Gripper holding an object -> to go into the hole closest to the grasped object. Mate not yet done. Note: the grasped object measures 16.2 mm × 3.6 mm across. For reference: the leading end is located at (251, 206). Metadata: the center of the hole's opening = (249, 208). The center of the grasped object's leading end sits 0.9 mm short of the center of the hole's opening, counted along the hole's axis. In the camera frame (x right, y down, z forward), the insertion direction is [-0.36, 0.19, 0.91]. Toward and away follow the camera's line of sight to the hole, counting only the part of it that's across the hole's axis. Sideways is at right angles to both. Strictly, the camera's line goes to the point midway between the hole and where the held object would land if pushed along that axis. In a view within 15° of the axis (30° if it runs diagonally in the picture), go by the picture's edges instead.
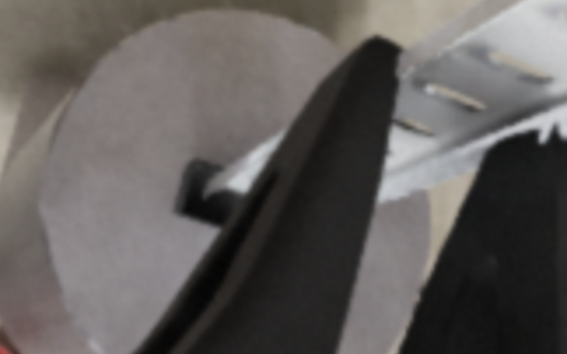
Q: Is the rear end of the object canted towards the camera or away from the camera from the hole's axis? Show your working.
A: If it were straight, the object would be seen about 22° from end-on
It's seen about 16° from end-on
Its rear end leans 22 - 16 = 6° towards the camera, so its leading end points away from the camera
Answer: towards
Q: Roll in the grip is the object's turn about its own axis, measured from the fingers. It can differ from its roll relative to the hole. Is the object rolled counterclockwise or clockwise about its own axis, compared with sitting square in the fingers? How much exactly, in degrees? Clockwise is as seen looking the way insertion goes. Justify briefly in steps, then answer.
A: Across its leading end, its midline runs from (205, 187) to (297, 224)
Square in the fingers, that would run from (206, 185) to (296, 226)
So it's rolled about 3° counterclockwise
Answer: counterclockwise, 3°
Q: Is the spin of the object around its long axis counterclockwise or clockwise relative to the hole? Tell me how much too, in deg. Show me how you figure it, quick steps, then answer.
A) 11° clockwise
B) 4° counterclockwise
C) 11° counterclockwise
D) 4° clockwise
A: Across its leading end, its midline runs from (205, 187) to (297, 224)
Matched to the hole, that would run from (204, 190) to (297, 221)
So it's rolled about 4° clockwise
Answer: D
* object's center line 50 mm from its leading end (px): (355, 155)
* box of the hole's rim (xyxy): [181, 161, 313, 253]
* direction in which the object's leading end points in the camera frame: [-0.26, 0.16, 0.95]
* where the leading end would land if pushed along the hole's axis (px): (249, 206)
